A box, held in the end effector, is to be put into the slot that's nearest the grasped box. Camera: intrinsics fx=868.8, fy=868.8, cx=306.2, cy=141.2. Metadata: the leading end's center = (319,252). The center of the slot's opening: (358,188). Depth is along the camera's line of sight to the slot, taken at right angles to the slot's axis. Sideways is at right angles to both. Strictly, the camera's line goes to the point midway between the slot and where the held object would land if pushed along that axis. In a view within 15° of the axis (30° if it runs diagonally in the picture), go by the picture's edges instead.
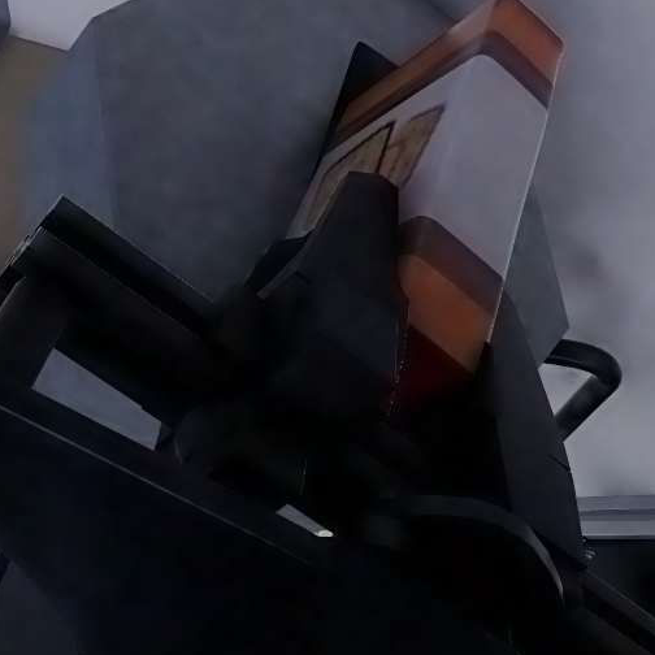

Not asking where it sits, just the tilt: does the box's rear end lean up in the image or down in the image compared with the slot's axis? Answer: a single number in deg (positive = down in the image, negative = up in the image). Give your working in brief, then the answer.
Leading end at (319,252)
50 mm back along its center line: (498,153)
If it were straight, that would be at (497,150)
The difference has a component of 2.4 px down in the image
At about 6.42 px/mm, that's 2.4 / 6.42 = 0.4 mm
Its rear end leans asin(0.4 / 50) = 0° that way
Final answer: 0

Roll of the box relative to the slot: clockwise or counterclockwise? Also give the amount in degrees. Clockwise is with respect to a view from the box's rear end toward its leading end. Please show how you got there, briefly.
Across its leading end, its midline runs from (286,228) to (350,276)
Matched to the slot, that would run from (285,232) to (352,273)
So it's rolled about 6° clockwise
Final answer: clockwise, 6 degrees

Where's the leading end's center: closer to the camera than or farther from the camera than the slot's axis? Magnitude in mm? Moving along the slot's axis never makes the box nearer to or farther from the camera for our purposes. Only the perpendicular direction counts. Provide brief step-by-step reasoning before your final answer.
Leading end at (319,252), slot at (358,188)
Gap along the axis ≈ 0.6 mm
Pushed straight in, it lands at (317,253)
Its miss has a component of 68.7 px closer to the camera
Scale that way ≈ 3.56 px/mm
Offset = 68.7 / 3.56 = 19.3 mm
Final answer: closer, 19.3 mm

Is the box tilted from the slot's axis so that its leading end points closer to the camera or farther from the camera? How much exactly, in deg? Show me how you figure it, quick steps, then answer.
Leading end at (319,252)
50 mm back along its center line: (498,153)
If it were straight, that would be at (497,150)
The difference has a component of 1.1 px closer to the camera
At about 3.85 px/mm, that's 1.1 / 3.85 = 0.3 mm
Its rear end leans asin(0.3 / 50) = 0° that way
Final answer: 0 degrees

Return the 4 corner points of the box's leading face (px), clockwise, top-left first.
(345,104), (401,149), (284,444), (207,392)

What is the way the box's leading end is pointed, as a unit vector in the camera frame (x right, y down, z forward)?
[-0.55, 0.41, 0.73]

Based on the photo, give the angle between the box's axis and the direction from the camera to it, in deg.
40 degrees

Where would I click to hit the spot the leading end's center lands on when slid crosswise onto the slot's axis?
(359,187)
